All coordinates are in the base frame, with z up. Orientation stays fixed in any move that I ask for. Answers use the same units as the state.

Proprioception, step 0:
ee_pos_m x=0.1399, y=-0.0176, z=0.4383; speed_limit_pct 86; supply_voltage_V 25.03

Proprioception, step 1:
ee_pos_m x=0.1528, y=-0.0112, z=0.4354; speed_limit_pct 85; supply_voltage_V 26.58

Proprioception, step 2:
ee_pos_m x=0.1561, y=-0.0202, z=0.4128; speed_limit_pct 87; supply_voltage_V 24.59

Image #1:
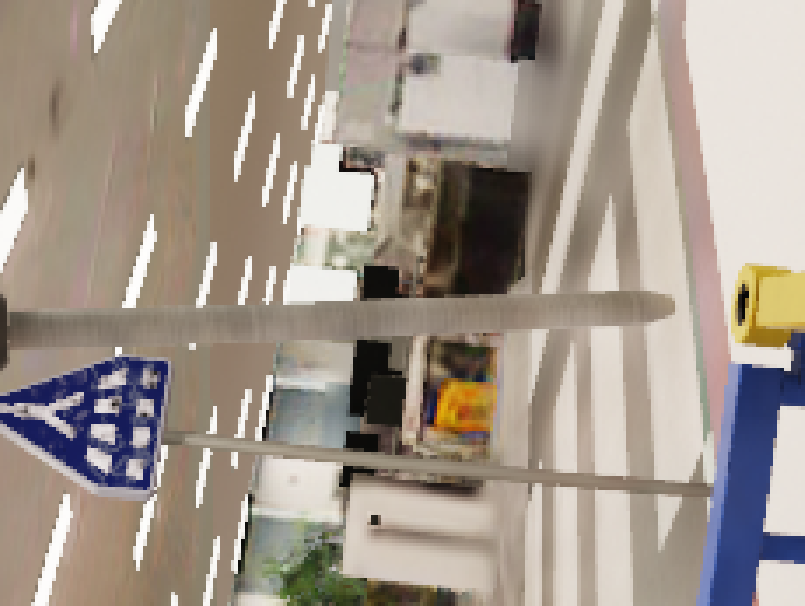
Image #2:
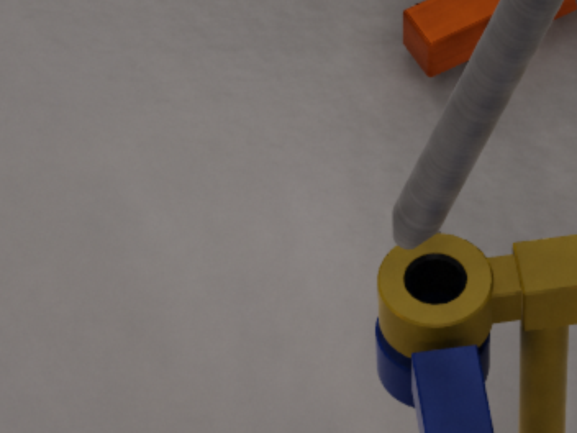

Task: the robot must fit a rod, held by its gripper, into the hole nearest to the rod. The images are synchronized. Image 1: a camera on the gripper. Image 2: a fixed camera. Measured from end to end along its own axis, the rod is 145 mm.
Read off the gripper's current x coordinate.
0.1561
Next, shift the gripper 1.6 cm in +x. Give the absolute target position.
x=0.1721, y=-0.0202, z=0.4128
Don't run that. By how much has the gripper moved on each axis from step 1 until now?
x=0.0033, y=-0.0090, z=-0.0226
